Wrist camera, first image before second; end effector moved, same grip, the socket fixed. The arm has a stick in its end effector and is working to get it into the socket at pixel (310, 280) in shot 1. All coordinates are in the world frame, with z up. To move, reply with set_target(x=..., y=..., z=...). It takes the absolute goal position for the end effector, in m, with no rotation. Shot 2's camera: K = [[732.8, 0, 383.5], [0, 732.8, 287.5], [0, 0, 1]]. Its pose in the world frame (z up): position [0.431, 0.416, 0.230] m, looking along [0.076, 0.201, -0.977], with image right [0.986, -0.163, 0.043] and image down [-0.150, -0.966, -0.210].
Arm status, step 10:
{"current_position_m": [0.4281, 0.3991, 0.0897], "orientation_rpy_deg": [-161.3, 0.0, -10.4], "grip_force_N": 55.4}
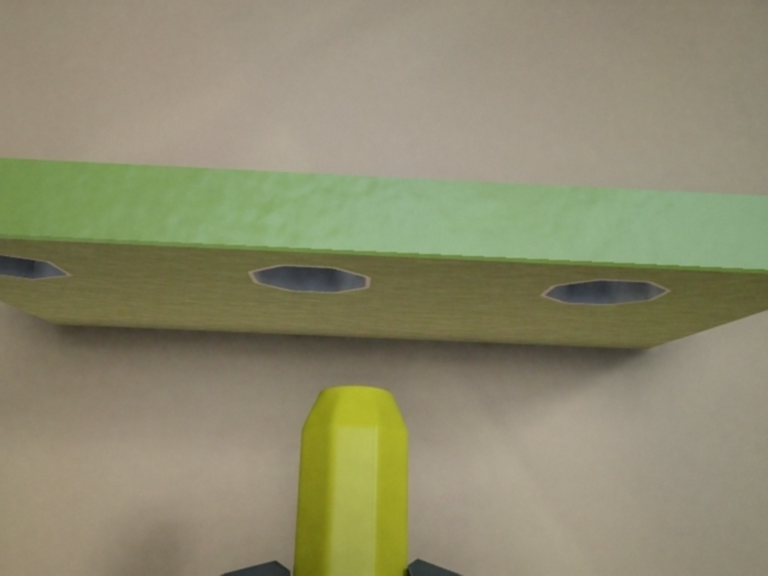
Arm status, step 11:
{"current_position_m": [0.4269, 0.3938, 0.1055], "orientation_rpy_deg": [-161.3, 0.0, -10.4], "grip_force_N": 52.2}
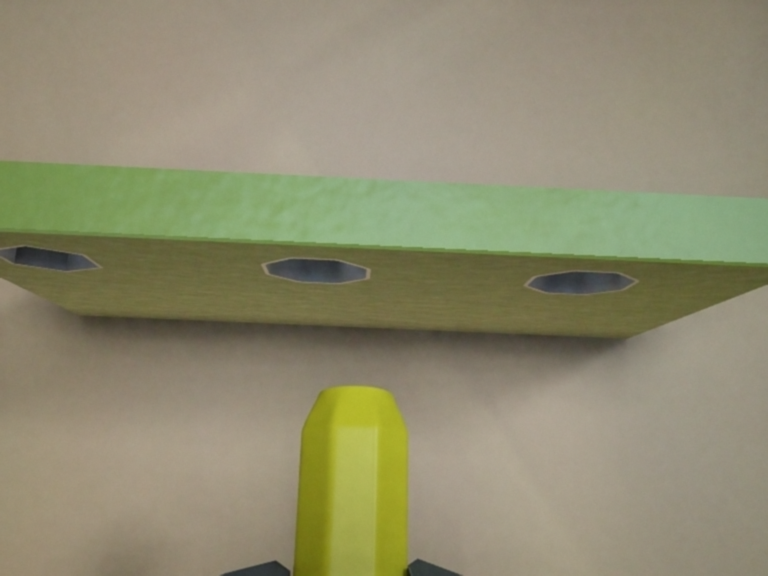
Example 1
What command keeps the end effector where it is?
set_target(x=0.4269, y=0.3938, z=0.1055)
